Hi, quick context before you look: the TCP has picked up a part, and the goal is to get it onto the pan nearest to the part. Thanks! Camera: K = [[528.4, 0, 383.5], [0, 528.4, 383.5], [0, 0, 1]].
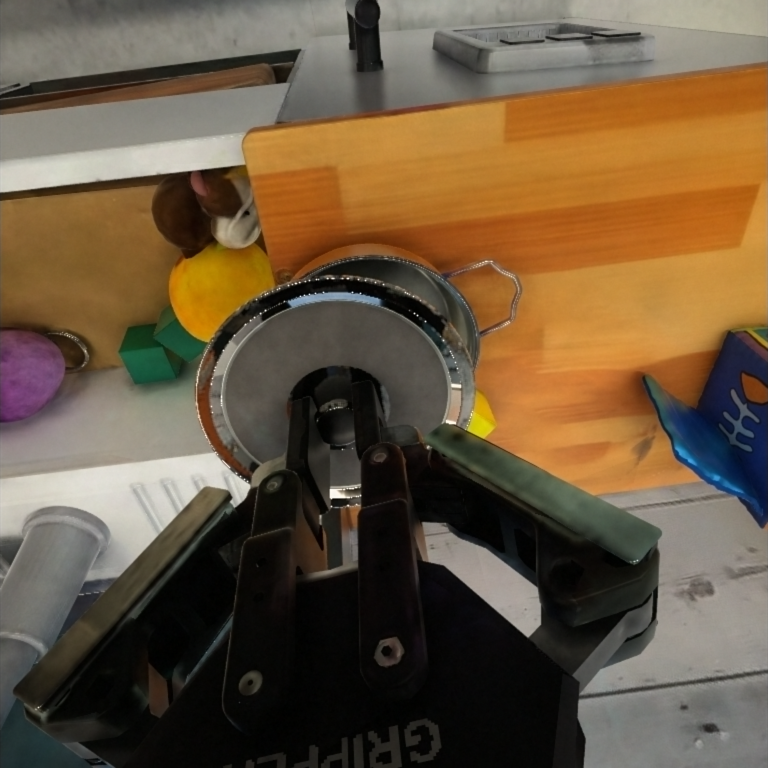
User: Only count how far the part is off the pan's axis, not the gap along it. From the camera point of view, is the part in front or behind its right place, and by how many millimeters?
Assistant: In front, 14 mm
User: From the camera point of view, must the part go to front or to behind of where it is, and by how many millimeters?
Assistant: To behind, 14 mm
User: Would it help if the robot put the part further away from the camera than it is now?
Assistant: Yes
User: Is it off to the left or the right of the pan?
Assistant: left
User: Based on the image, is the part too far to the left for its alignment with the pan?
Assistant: Yes
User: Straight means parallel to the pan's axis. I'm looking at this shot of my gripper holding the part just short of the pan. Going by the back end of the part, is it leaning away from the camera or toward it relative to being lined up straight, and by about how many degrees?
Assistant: Toward the camera, 4°
